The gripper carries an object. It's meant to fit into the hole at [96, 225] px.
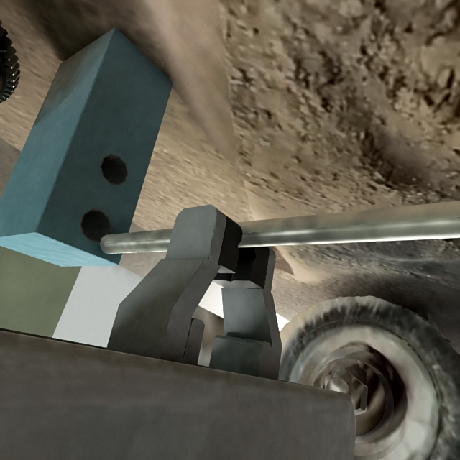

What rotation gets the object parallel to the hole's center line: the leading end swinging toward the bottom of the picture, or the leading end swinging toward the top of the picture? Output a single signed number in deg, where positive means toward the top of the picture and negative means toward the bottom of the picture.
0

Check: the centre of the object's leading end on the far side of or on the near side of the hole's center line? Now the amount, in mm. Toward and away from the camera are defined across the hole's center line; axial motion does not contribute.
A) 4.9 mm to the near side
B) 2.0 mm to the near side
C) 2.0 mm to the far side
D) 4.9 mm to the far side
D

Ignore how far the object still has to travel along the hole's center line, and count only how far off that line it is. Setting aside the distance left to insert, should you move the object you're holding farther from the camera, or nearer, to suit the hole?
Nearer

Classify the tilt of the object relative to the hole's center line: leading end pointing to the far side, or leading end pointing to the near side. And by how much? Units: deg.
near side, 1 degree
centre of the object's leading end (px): (108, 244)
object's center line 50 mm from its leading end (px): (187, 238)
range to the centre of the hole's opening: 17.7 cm
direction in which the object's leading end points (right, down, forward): [-0.81, 0.07, 0.59]

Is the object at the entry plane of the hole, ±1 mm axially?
yes
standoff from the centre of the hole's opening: 0.6 mm
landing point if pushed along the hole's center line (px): (107, 244)
